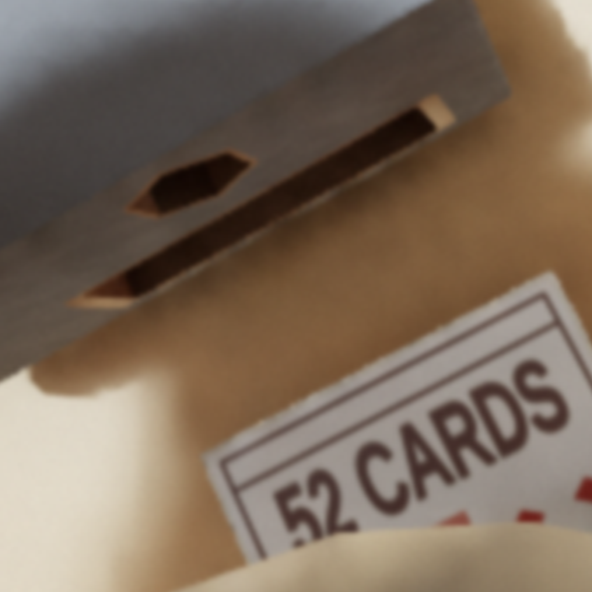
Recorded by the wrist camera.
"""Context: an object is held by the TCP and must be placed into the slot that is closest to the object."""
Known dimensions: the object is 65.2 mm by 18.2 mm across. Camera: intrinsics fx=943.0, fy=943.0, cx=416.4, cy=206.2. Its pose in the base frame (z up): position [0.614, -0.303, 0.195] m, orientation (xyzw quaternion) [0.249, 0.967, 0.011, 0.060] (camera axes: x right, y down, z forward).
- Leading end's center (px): [381, 362]
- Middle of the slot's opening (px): [265, 210]
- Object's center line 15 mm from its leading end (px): [421, 442]
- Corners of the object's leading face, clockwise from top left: [196, 455], [551, 269], [548, 279], [230, 445]
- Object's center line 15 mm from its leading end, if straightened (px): [421, 443]
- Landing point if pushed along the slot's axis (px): [300, 197]
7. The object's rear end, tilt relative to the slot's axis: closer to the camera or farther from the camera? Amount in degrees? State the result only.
1° farther
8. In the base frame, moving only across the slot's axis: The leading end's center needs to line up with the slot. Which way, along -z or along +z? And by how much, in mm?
4 mm +z
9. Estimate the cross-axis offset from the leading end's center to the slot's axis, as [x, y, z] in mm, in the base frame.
[5.7, -0.8, 4.1]
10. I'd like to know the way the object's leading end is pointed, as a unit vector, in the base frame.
[0.00, -0.98, -0.19]
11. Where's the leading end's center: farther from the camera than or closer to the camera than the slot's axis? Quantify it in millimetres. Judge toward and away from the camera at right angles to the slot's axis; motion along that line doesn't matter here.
Can't tell exactly from this view: probably between 3 mm closer and 7 mm farther. I'd look again from closer, or from another side.
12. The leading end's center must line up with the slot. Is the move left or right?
Left
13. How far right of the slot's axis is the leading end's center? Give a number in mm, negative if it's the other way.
+7
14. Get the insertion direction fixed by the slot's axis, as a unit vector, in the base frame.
[0.00, -0.98, -0.20]
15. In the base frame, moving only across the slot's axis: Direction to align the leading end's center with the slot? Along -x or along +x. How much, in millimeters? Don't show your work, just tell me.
6 mm +x
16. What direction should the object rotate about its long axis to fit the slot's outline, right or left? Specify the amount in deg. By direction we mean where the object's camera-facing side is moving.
6° left
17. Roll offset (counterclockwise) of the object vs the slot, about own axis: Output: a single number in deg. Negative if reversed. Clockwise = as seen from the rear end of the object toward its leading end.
-6
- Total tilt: 1°
